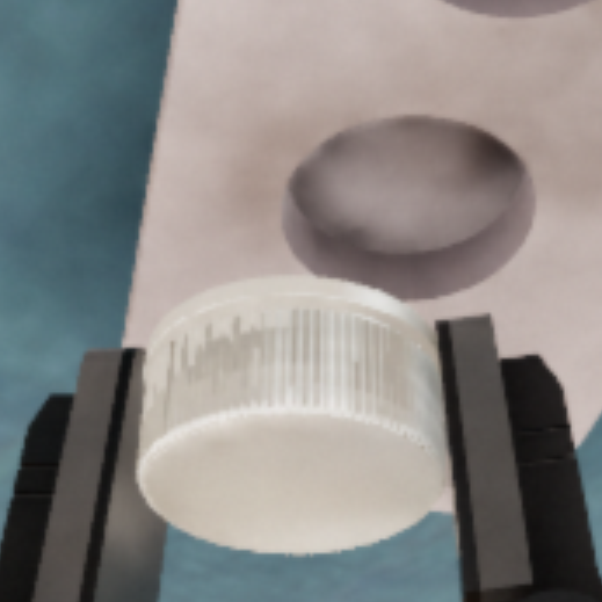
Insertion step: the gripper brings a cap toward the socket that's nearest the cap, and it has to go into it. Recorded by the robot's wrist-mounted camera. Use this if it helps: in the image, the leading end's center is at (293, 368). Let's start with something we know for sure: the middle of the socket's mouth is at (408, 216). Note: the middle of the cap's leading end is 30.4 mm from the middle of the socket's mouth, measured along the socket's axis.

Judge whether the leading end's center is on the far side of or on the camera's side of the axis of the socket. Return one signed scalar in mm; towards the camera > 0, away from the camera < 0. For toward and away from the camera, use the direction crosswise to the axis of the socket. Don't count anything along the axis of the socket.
3
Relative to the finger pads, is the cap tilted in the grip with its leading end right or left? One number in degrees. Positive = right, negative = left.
0
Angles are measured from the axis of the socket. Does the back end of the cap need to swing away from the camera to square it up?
No
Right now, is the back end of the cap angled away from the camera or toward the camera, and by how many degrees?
Away from the camera, 3 degrees
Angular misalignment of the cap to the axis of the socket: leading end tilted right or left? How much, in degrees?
2° left
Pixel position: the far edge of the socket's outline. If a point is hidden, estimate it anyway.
(404, 302)
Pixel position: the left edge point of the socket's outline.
(280, 217)
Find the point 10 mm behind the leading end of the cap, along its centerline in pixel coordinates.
(292, 436)
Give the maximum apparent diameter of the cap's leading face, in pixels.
296
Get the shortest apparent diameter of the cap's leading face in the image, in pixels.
169
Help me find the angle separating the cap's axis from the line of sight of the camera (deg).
55
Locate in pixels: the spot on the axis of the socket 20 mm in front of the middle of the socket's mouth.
(414, 319)
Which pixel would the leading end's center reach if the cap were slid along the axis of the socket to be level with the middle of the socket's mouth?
(303, 203)
